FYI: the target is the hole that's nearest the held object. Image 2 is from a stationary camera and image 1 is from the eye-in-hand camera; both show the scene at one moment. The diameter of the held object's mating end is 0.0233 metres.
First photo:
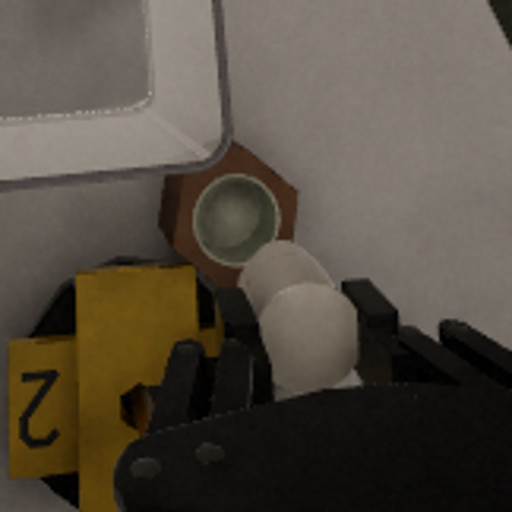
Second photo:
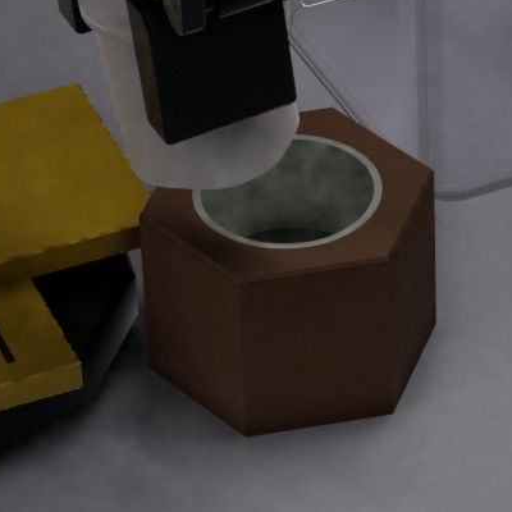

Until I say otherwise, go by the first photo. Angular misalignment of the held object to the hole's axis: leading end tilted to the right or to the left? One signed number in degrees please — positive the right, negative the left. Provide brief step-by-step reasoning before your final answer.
Leading end at [281, 284]
20 mm back along its center line: [302, 324]
If it were straight, that would be at [308, 312]
The difference has a component of 6.2 px to the left
At about 4.0 px/mm, that's 6.2 / 4.0 = 1.6 mm
Its back end leans asin(1.6 / 20) = 5° that way, so its leading end points to the right
Answer: 5
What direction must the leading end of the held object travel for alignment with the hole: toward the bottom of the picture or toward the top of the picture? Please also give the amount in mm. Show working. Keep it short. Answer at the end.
Leading end at [281, 284], hole at [236, 220]
Gap along the axis ≈ 17.3 mm
Pushed straight in, it lands at [262, 264]
Its miss has a component of 44.9 px toward the bottom of the picture
Scale that way ≈ 3.58 px/mm
Offset = 44.9 / 3.58 = 12.5 mm
Answer: 12.5 mm up
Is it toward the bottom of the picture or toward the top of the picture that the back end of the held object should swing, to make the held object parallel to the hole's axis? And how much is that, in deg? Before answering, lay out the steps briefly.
Leading end at [281, 284]
20 mm back along its center line: [302, 324]
If it were straight, that would be at [308, 312]
The difference has a component of 12.5 px toward the bottom of the picture
At about 4.42 px/mm, that's 12.5 / 4.42 = 2.8 mm
Its back end leans asin(2.8 / 20) = 8° that way, so its leading end points toward the top of the picture
Answer: 8° up
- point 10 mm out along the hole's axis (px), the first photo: [246, 228]
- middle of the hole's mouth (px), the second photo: [287, 190]
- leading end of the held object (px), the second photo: [214, 139]
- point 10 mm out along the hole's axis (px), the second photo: [284, 131]
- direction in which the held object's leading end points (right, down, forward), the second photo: [0.18, 0.83, 0.53]
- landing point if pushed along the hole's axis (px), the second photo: [219, 242]
